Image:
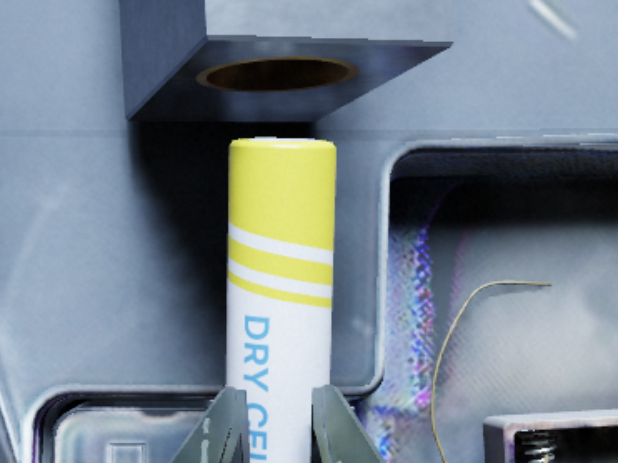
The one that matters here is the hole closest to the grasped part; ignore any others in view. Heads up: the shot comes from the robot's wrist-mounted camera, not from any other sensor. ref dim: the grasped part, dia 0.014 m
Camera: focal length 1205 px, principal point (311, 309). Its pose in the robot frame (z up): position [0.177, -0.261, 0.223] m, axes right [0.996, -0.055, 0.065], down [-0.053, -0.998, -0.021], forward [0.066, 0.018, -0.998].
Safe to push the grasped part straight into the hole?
Not yet. Tilt the grasped part's tail end 4° right and 11° towards the camera, pivoting on its leading end. Move the grasped part 8.3 mm away from the camera. Then push it straight in.
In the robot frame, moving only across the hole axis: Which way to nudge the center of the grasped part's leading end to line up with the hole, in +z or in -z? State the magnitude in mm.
8.3 mm -z
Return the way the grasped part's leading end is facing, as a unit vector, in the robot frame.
[0.07, 0.98, 0.19]
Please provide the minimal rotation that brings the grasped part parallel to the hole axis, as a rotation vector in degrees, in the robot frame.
[-11, 0, 4]
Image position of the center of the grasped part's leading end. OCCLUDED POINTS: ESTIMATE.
(283, 139)
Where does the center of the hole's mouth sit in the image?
(277, 75)
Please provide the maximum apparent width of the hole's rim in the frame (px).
142
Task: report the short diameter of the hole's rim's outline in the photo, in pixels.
30
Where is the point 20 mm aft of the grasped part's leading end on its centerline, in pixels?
(279, 290)
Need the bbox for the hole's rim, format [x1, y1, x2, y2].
[206, 59, 348, 90]
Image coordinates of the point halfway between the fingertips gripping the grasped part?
(276, 376)
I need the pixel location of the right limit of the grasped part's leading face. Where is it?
(336, 140)
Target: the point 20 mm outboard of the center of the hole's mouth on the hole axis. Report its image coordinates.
(285, 220)
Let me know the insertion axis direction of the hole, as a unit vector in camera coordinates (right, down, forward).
[-0.05, -1.00, 0.02]
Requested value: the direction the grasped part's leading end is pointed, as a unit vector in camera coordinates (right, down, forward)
[0.03, -0.99, -0.17]
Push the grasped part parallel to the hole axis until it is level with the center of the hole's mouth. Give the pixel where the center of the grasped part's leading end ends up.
(278, 62)
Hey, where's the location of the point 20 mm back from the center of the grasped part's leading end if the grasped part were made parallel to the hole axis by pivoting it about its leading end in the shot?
(291, 292)
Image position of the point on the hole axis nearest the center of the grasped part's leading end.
(281, 148)
